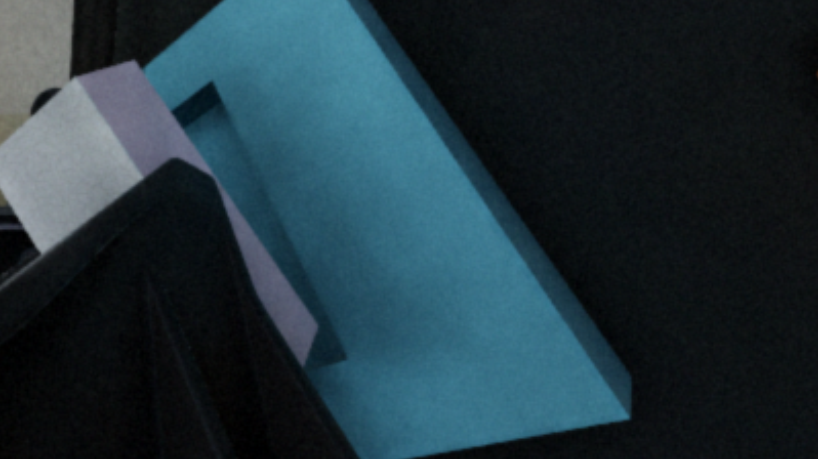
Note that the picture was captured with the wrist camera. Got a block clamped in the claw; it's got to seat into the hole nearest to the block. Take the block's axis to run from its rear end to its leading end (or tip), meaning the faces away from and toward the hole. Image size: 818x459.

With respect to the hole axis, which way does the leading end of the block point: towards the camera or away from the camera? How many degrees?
Away, 8°

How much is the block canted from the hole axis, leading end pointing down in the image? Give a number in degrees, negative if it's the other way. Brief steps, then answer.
Leading end at (168, 219)
10 mm back along its center line: (148, 237)
If it were straight, that would be at (140, 221)
The difference has a component of 16.1 px down in the image
At about 4.61 px/mm, that's 16.1 / 4.61 = 3.5 mm
Its rear end leans asin(3.5 / 10) = 20° that way, so its leading end points up in the image
Answer: -20

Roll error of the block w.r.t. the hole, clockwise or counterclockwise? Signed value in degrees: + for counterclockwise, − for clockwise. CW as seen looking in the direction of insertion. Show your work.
Across its leading end, its midline runs from (88, 99) to (254, 349)
Matched to the hole, that would run from (87, 99) to (255, 349)
So it's rolled about 0°
Answer: 0

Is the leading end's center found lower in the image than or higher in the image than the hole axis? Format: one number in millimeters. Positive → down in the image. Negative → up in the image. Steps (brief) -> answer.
Leading end at (168, 219), hole at (215, 232)
Gap along the axis ≈ 16.8 mm
Pushed straight in, it lands at (208, 216)
Its miss has a component of 17.0 px up in the image
Scale that way ≈ 3.99 px/mm
Offset = 17.0 / 3.99 = 4.3 mm
Answer: -4.3

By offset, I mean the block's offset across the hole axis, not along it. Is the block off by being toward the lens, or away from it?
Away from the lens, 1.5 mm.

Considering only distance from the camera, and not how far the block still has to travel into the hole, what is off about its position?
It is too far from the camera
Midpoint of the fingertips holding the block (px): (127, 209)
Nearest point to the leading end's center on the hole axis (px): (175, 237)
